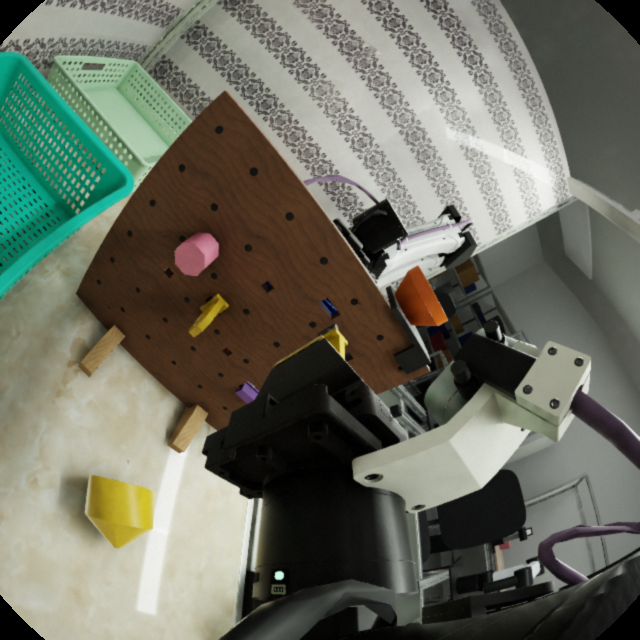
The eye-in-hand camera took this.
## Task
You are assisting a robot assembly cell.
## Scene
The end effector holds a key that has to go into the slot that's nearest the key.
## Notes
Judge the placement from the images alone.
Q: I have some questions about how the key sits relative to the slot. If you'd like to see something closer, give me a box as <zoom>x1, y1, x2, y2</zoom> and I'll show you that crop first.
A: <zoom>280, 270, 380, 370</zoom>
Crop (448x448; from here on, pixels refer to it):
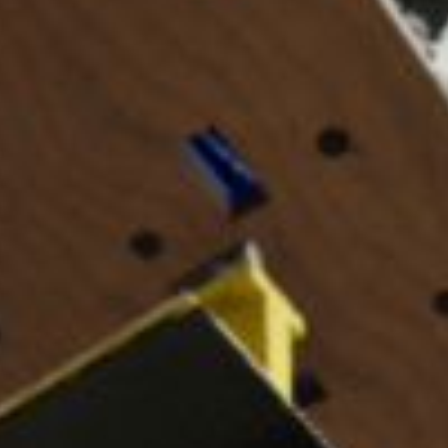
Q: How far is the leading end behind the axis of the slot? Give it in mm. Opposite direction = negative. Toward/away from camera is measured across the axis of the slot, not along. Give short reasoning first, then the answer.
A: Leading end at (213, 269), slot at (220, 174)
Gap along the axis ≈ 21.9 mm
Pushed straight in, it lands at (225, 197)
Its miss has a component of 21.4 px away from the viewer
Scale that way ≈ 4.84 px/mm
Offset = 21.4 / 4.84 = 4.4 mm
Final answer: 4.4
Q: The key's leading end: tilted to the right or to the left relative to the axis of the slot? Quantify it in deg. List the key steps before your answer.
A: Leading end at (213, 269)
10 mm back along its center line: (212, 306)
If it were straight, that would be at (208, 306)
The difference has a component of 4.6 px to the right
At about 6.42 px/mm, that's 4.6 / 6.42 = 0.7 mm
Its tail end leans asin(0.7 / 10) = 4° that way, so its leading end points to the left
Final answer: Left, 4°
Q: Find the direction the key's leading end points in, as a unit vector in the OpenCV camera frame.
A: [0.04, -0.55, 0.83]
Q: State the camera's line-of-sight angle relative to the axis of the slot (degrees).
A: 32°
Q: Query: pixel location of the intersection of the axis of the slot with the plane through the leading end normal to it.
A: (209, 245)
